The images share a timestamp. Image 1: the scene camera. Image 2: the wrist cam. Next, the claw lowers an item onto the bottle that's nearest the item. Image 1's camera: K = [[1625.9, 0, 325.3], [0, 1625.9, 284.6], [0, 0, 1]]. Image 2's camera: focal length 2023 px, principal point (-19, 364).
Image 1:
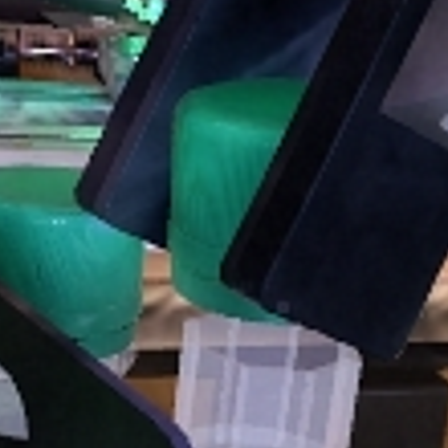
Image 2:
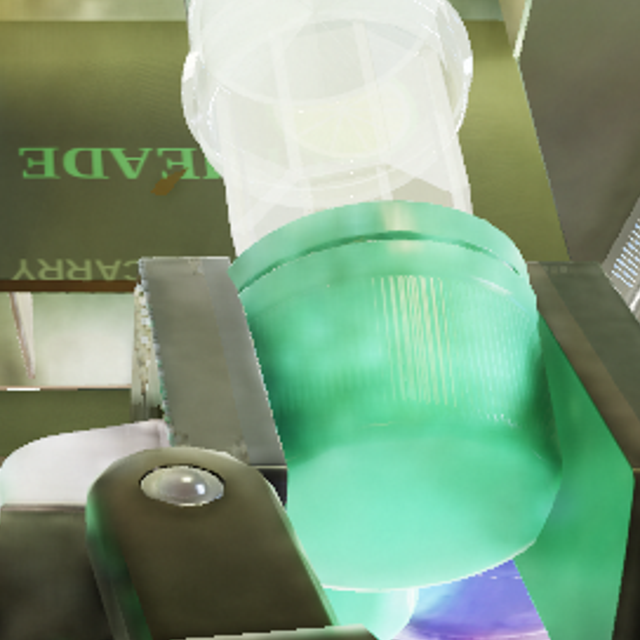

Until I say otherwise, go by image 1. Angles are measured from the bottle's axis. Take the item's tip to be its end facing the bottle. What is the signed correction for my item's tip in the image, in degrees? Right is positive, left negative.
-5°
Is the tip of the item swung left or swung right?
It's swung right.
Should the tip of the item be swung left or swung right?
It should be swung left.
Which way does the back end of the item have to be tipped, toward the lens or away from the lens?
Away from the lens
